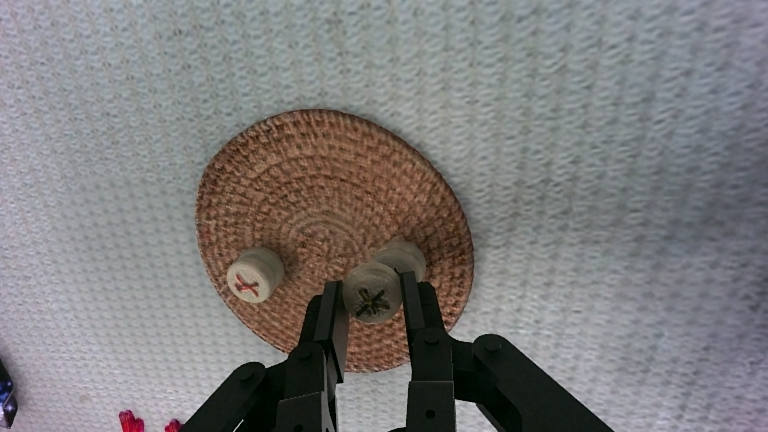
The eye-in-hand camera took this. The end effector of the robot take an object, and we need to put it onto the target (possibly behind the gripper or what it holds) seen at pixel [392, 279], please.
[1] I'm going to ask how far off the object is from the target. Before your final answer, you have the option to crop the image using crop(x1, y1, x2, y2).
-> crop(300, 180, 450, 330)
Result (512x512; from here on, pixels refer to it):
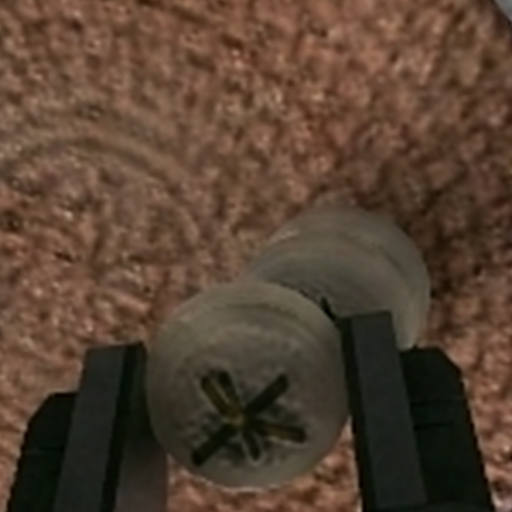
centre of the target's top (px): (315, 338)
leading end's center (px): (250, 371)
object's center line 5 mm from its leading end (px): (248, 386)
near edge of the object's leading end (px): (281, 282)
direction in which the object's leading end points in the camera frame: [0.01, -0.20, 0.98]
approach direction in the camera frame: [0.22, -0.39, 0.89]
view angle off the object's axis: 22°
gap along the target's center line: 14.2 mm
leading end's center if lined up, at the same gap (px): (293, 397)
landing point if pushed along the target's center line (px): (274, 314)
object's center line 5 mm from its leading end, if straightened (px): (240, 393)

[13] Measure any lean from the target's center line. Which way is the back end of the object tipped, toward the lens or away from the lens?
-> Toward the lens

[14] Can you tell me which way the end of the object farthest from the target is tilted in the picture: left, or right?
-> Right

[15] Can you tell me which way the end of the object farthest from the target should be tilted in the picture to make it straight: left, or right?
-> Left
